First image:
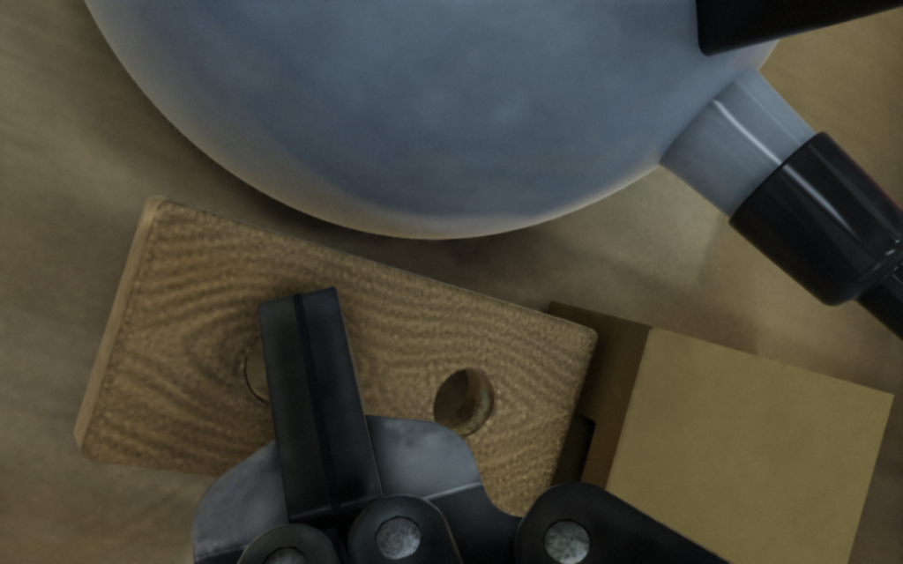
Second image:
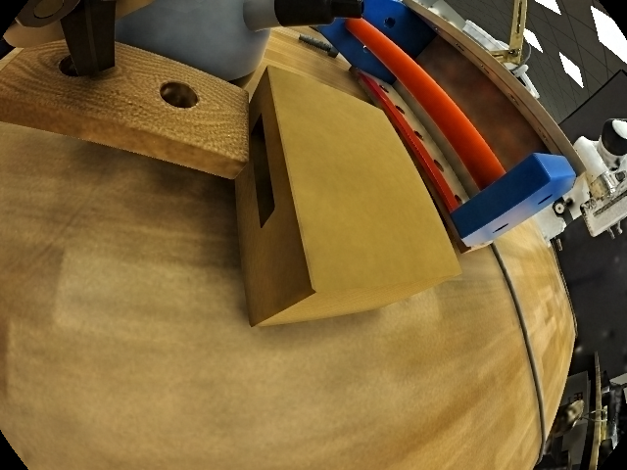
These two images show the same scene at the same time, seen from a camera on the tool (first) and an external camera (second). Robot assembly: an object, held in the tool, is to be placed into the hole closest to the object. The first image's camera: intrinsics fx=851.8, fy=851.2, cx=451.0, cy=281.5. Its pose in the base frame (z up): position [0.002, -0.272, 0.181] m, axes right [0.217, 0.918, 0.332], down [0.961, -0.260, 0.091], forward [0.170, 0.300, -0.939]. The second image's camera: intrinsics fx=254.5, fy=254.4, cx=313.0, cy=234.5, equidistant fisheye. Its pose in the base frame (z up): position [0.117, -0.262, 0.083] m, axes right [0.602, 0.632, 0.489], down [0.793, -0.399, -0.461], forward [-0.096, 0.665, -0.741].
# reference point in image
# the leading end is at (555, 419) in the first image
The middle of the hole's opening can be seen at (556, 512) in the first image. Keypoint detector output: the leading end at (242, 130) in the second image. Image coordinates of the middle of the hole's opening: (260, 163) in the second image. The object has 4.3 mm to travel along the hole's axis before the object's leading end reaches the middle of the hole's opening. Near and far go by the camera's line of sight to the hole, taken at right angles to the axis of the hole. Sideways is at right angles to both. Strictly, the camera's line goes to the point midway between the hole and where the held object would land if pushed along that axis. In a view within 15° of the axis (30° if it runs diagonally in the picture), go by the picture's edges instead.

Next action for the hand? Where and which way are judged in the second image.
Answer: Swing the object's rear end 9.8 deg down in the image and 7.1 deg farther from the camera, pivoting on its leading end. Turn it 2.0 deg counterclockwise, as seen from its rear end. Move the object 10 mm down in the image and 16 mm closer to the camera. Then slide it straight in.
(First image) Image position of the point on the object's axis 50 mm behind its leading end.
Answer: (343, 373)
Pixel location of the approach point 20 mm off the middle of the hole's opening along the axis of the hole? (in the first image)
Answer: (468, 496)
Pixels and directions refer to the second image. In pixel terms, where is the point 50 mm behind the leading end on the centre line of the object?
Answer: (110, 86)
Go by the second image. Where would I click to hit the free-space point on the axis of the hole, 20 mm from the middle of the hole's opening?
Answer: (197, 154)
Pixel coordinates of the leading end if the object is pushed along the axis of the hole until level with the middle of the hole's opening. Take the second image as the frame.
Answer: (253, 132)
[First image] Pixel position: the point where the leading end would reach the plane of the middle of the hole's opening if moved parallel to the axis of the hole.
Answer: (573, 423)
